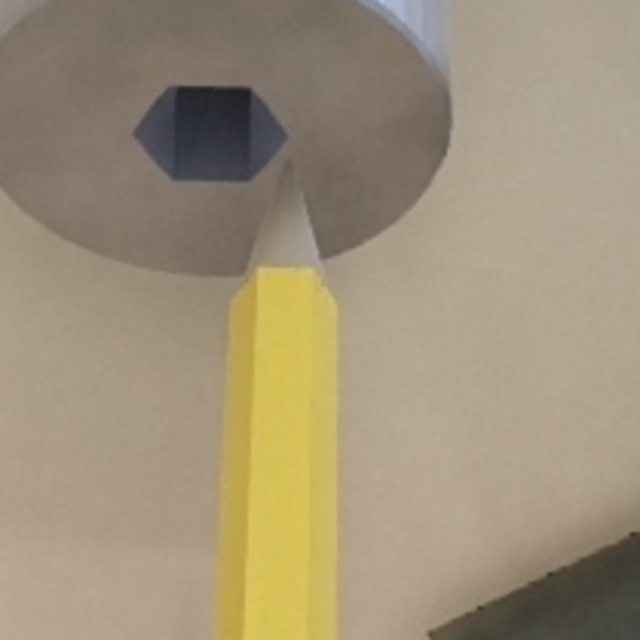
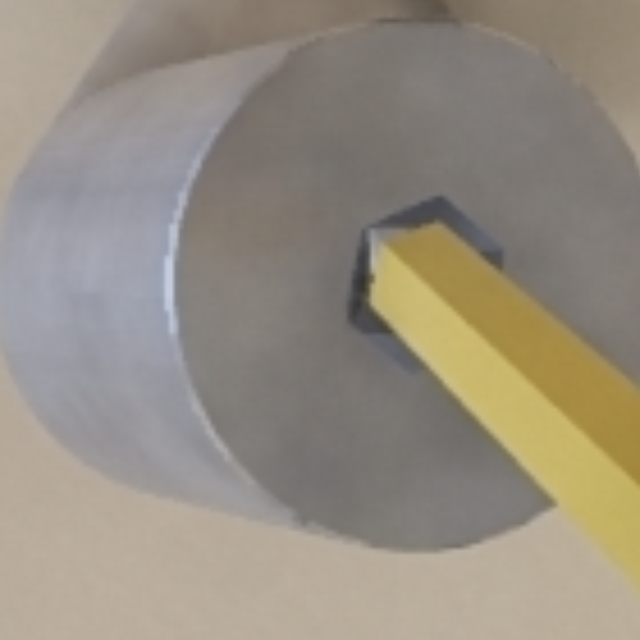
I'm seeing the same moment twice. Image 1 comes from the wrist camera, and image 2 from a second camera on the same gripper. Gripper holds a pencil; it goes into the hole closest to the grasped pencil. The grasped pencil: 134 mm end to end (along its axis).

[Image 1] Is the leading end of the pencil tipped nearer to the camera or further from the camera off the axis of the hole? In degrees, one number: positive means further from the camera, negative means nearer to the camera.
+14

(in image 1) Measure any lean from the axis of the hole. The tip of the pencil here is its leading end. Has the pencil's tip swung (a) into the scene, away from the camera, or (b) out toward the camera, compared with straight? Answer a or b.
a

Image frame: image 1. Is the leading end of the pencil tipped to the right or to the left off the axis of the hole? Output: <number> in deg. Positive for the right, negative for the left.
+1

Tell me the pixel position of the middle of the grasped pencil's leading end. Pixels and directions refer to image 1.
[288, 164]

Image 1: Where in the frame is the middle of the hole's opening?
[210, 135]

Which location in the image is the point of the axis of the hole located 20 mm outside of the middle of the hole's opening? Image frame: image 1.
[203, 354]

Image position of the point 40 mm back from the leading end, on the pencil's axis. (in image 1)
[277, 547]

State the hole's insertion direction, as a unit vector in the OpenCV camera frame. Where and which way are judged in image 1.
[0.01, -0.92, 0.39]

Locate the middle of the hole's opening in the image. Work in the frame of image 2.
[426, 284]

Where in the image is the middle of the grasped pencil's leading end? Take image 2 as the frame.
[374, 232]

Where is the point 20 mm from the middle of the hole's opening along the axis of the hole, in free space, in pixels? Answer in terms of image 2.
[541, 285]

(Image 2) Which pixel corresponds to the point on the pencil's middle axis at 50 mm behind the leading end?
[565, 413]

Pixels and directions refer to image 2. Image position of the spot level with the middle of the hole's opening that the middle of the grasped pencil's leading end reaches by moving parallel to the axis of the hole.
[360, 233]

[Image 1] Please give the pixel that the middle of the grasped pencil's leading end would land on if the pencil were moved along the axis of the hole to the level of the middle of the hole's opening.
[288, 134]
